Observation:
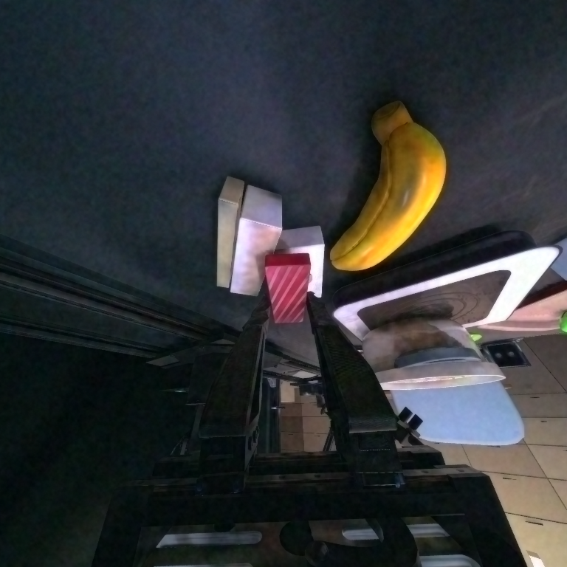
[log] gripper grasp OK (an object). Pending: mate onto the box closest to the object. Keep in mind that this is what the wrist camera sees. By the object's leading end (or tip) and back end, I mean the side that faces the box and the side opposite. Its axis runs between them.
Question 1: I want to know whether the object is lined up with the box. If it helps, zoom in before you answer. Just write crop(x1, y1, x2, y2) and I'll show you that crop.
crop(240, 220, 340, 320)
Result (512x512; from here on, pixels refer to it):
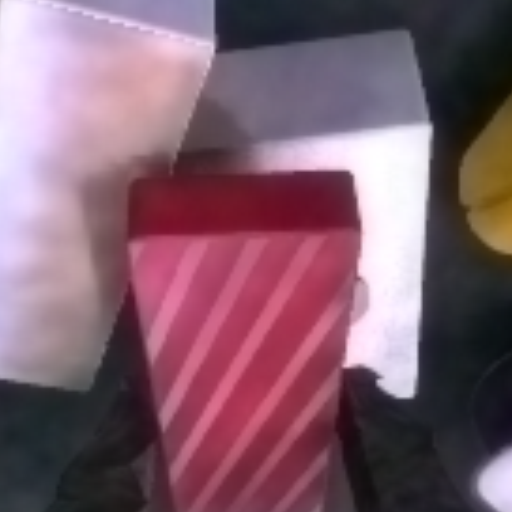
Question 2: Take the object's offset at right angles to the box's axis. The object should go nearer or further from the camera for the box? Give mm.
Further, 11.0 mm.
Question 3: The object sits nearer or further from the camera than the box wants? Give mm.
Nearer, 11.0 mm.
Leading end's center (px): (244, 361)
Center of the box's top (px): (312, 304)
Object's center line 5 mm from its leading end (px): (245, 391)
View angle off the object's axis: 56.7°
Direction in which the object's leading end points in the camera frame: [-0.03, -0.81, 0.58]
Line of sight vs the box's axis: 52.8°
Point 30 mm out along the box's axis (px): (327, 470)
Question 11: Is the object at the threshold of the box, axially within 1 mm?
No
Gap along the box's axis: 17.6 mm
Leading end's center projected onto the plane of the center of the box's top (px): (240, 266)
